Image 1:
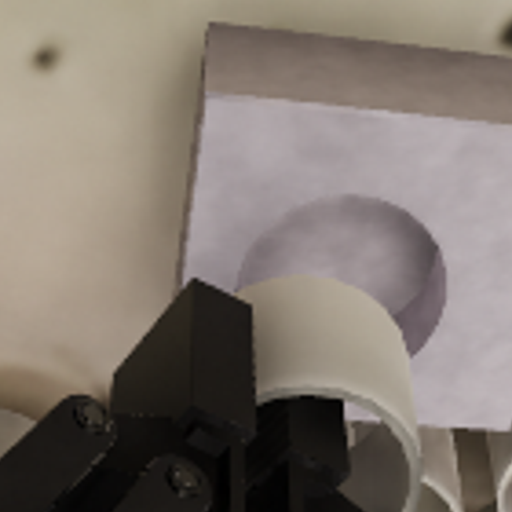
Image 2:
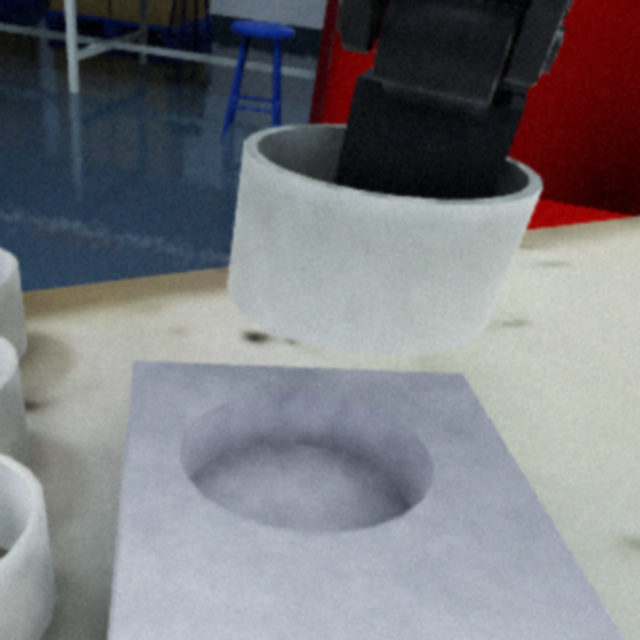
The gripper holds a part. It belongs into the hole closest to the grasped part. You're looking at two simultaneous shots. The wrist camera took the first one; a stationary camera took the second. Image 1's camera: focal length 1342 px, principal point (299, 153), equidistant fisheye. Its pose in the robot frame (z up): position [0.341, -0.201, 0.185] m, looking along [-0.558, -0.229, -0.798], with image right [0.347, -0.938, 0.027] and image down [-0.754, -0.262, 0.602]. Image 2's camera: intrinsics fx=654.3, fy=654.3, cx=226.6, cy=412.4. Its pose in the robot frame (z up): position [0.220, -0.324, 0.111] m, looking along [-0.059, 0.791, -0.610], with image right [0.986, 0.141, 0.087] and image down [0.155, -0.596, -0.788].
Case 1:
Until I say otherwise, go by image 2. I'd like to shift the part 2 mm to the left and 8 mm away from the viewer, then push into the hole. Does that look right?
No. That move goes the wrong way. Move the part 2 mm to the left and 8 mm toward the viewer. Then guide it straight in.
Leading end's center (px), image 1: (296, 379)
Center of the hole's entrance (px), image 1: (341, 297)
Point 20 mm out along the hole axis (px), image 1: (349, 405)
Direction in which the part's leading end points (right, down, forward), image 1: [-0.03, -0.59, 0.81]
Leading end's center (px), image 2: (358, 298)
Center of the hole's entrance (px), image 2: (308, 453)
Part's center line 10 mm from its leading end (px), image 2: (376, 224)
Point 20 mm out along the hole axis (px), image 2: (335, 329)
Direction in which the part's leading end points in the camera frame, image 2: [-0.10, 0.79, 0.61]
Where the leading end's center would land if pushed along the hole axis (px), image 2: (329, 421)
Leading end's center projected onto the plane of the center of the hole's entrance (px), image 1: (292, 267)
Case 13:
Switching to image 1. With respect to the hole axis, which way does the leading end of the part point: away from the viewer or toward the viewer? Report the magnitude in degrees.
1 degree away
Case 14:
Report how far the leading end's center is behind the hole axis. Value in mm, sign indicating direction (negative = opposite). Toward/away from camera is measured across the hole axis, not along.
-6
